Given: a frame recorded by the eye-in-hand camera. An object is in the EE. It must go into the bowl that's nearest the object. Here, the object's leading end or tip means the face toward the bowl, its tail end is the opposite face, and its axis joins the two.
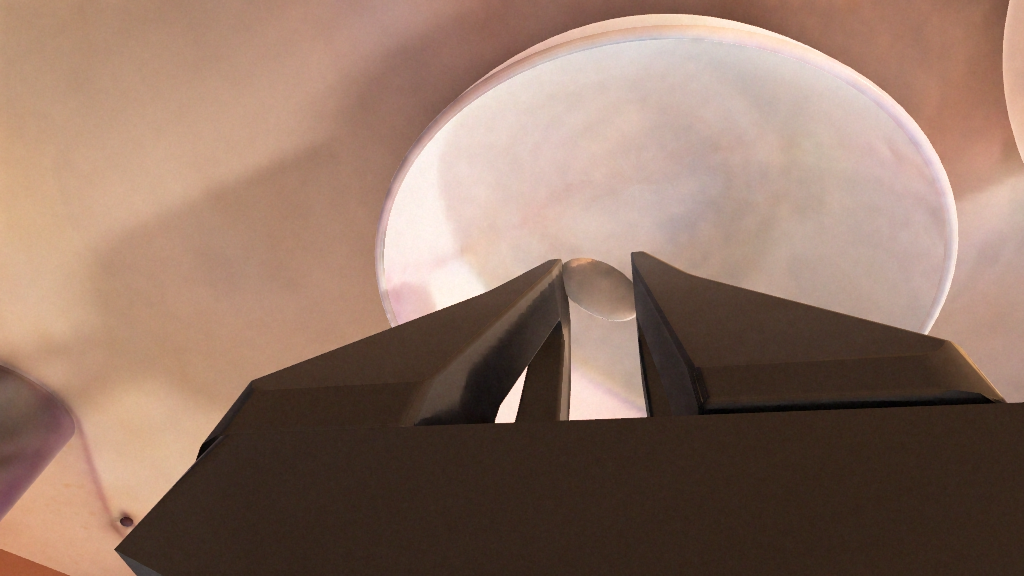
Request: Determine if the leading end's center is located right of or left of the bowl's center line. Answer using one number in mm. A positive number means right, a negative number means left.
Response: -8.1

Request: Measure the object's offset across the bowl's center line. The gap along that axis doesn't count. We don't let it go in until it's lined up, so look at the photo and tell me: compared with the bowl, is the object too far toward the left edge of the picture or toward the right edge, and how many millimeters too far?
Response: Toward the left edge, 8.1 mm

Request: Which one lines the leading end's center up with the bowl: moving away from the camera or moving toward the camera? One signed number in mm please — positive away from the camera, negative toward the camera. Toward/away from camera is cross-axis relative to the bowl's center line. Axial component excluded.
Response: 9.5

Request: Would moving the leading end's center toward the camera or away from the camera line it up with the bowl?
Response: Away

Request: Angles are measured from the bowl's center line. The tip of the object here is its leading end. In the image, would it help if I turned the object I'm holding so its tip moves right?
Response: Yes

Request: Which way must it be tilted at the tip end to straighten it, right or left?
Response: right

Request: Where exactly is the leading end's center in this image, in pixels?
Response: (600, 287)

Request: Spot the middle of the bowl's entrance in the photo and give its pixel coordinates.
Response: (639, 310)

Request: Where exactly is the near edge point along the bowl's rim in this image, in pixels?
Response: (648, 40)

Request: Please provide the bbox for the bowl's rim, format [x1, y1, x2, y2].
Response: [385, 39, 945, 459]

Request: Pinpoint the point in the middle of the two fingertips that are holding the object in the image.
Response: (599, 283)

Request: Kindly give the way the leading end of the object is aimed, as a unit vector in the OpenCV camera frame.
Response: [0.03, -0.63, 0.78]

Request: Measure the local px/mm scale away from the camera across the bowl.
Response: 3.4

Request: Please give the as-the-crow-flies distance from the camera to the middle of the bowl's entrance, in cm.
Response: 12.9 cm

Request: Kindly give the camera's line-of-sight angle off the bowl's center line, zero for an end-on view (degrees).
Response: 42°

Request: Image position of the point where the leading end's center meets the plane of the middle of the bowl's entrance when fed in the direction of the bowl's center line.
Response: (600, 277)

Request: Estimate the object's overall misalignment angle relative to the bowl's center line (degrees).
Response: 7°
